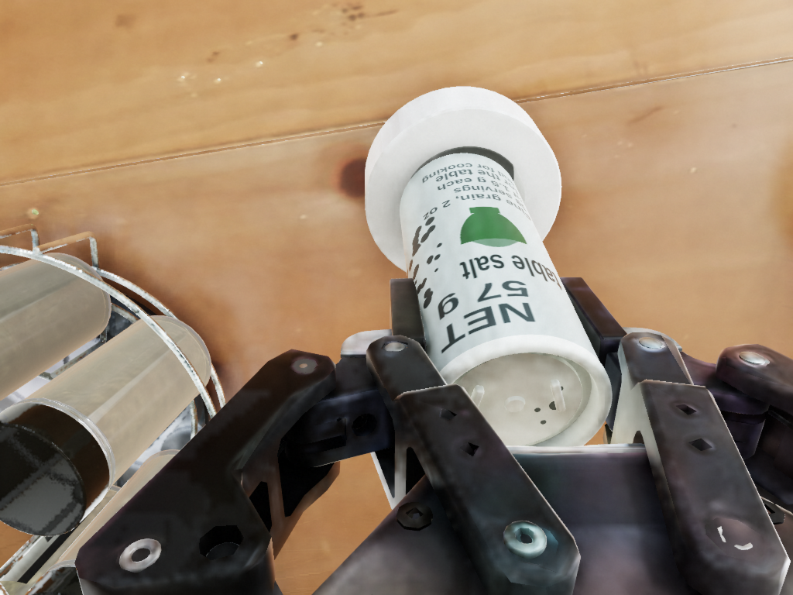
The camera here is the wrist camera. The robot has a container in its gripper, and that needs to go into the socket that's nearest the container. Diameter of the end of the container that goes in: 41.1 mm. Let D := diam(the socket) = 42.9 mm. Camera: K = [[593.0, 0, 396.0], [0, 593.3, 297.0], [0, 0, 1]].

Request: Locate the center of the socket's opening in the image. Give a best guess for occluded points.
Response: [463, 204]
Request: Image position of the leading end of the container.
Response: [458, 207]
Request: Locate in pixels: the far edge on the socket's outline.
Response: [477, 253]
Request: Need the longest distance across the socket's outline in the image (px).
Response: 125
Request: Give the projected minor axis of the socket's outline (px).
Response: 108
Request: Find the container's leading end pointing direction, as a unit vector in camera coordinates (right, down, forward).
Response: [-0.05, -0.60, 0.80]
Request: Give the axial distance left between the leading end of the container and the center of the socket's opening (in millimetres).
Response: 0.9
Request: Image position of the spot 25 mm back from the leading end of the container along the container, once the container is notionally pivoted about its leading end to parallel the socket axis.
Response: [469, 244]
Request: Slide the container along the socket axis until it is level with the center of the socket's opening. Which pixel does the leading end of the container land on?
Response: [457, 206]
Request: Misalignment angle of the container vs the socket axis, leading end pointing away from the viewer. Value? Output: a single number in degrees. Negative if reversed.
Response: 0
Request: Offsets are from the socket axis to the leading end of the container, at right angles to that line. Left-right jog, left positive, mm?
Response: -2.0 mm
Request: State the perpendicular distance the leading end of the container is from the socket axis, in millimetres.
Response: 2.0
